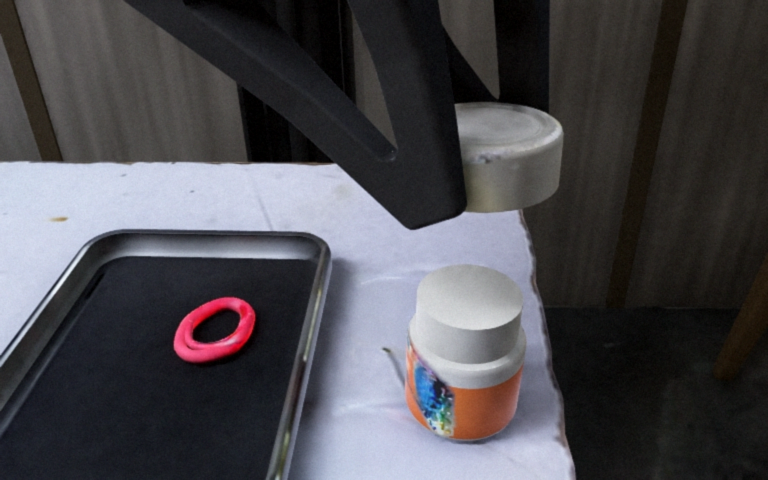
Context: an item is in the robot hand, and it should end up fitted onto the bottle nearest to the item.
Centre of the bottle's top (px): (469, 295)
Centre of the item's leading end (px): (480, 181)
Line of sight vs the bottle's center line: 52°
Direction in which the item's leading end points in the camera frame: [0.06, 0.88, 0.46]
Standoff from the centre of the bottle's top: 28.8 mm
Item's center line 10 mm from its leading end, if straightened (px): (482, 137)
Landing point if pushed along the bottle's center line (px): (473, 291)

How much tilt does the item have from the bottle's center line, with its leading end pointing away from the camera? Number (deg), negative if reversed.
-5

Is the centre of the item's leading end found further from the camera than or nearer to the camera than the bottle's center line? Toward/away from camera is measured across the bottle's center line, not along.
Further

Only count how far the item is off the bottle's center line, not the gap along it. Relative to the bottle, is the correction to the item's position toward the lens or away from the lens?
Toward the lens

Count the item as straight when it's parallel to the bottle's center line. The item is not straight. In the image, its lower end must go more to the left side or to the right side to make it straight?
left

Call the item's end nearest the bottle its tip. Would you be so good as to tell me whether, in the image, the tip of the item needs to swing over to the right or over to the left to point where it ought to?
It needs to swing 3° over to the left.
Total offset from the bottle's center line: 1.9 mm
